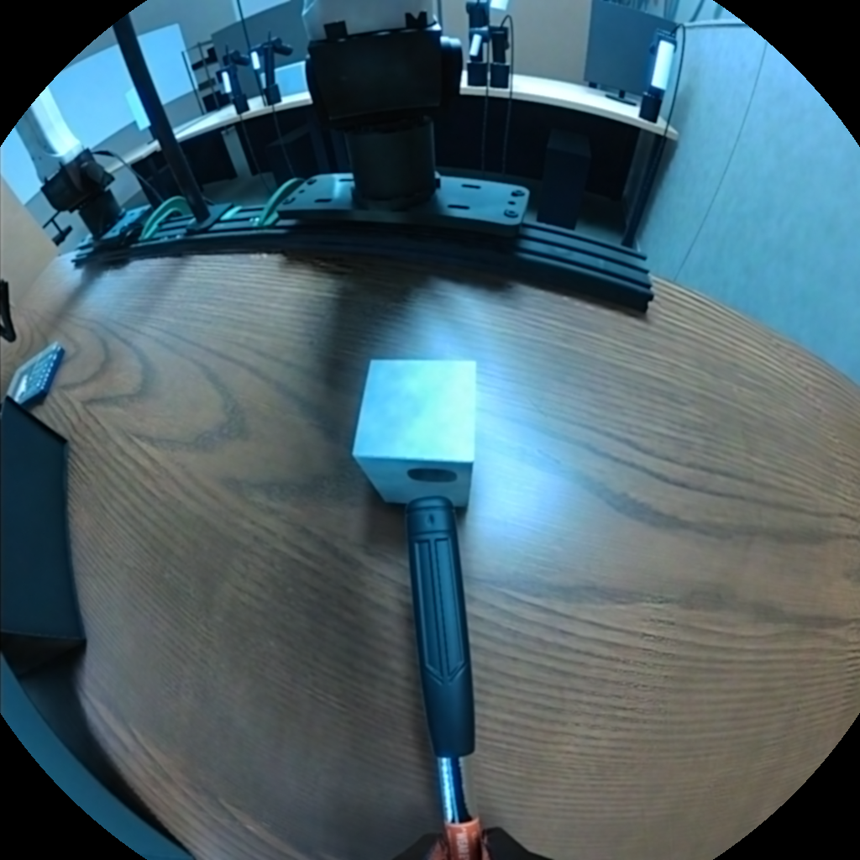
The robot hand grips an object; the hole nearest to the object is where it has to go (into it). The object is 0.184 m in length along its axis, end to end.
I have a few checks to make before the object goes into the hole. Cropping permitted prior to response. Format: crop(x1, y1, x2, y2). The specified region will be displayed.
crop(290, 400, 590, 700)
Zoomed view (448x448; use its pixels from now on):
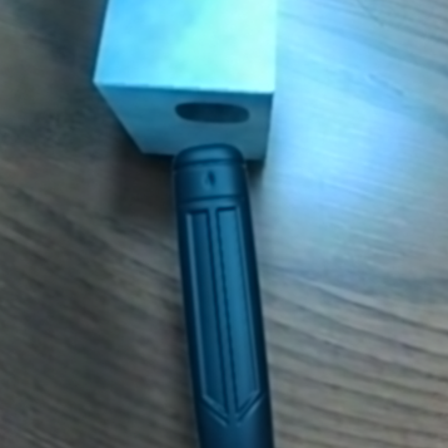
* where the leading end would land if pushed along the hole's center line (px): [211, 96]
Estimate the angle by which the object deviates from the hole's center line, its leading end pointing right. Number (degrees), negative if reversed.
-9
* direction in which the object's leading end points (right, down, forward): [-0.09, -0.83, 0.55]
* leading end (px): [207, 148]
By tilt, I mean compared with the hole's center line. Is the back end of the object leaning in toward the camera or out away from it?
toward
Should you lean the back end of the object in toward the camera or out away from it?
away
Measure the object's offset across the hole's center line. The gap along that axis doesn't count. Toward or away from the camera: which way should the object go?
Away from the camera
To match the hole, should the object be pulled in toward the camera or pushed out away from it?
Pushed out
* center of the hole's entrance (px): [212, 113]
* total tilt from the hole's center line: 12°
